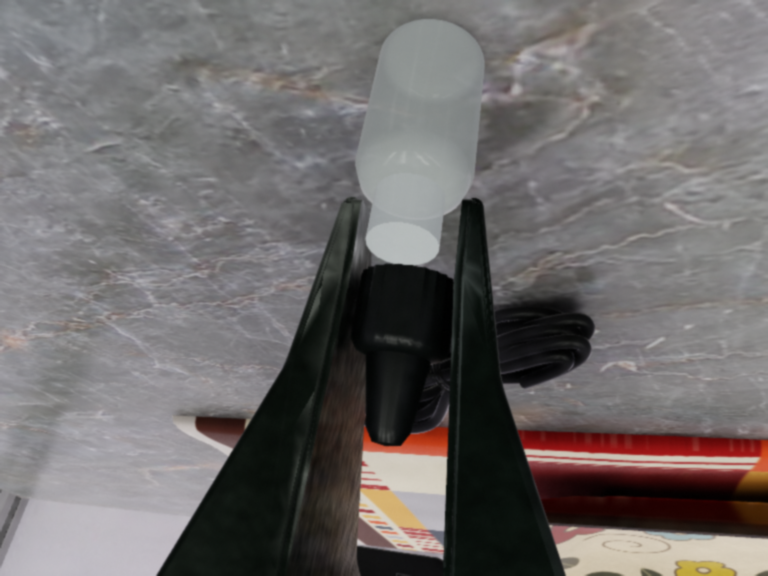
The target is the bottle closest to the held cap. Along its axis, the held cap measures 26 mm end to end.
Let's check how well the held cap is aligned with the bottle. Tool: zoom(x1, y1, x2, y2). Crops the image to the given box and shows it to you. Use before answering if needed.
zoom(260, 100, 610, 450)
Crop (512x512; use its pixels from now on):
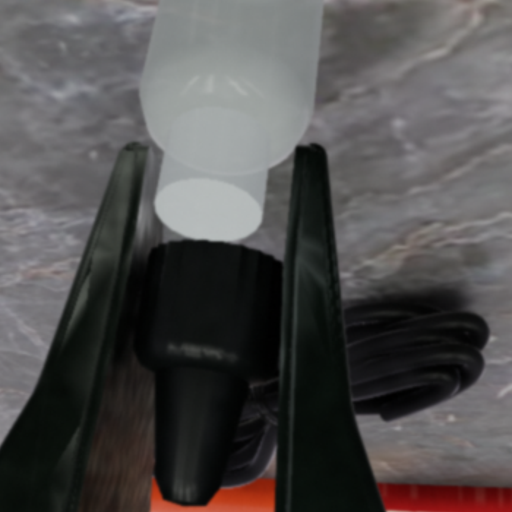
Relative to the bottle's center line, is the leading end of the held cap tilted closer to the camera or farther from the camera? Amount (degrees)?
14.2 deg closer
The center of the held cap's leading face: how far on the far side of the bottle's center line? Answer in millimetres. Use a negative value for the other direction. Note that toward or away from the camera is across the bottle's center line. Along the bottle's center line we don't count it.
3.5
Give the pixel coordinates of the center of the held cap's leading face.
(218, 263)
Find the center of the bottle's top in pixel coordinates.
(208, 211)
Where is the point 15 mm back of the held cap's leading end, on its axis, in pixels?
(199, 400)
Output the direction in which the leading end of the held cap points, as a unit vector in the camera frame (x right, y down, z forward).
[0.14, -0.95, 0.29]
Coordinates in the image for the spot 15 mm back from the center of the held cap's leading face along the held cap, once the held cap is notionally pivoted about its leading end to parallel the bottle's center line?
(199, 389)
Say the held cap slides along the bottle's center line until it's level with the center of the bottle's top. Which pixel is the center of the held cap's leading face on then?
(223, 232)
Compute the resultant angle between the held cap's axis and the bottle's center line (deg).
14.2
